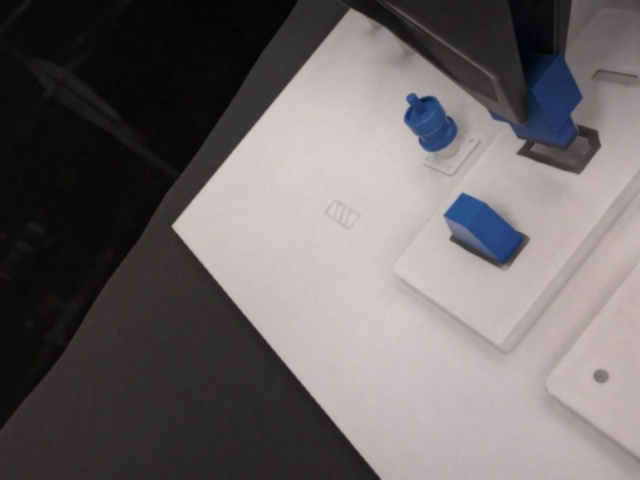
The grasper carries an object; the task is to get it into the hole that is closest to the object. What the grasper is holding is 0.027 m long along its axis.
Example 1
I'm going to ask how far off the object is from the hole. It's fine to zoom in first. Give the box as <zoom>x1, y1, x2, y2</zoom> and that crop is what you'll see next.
<zoom>470, 70, 640, 240</zoom>
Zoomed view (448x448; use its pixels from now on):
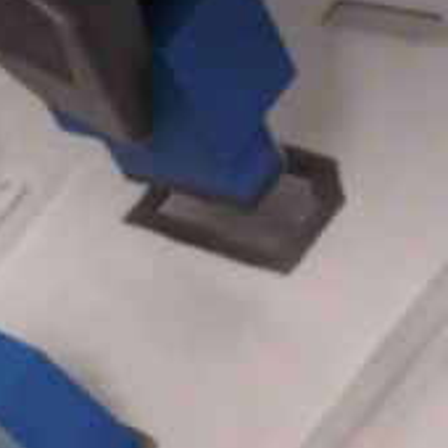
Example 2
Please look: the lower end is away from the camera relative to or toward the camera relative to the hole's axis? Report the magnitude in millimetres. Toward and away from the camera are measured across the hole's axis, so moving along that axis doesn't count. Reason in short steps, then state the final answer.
Lower end at [209, 167], hole at [240, 196]
Gap along the axis ≈ 16.5 mm
Pushed straight in, it lands at [258, 258]
Its miss has a component of 63.5 px toward the camera
Scale that way ≈ 6.42 px/mm
Offset = 63.5 / 6.42 = 9.9 mm
Final answer: toward, 9.9 mm
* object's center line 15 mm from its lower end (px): [155, 72]
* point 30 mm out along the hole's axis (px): [147, 21]
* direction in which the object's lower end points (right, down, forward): [0.60, 0.52, 0.60]
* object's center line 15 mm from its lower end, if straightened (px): [158, 74]
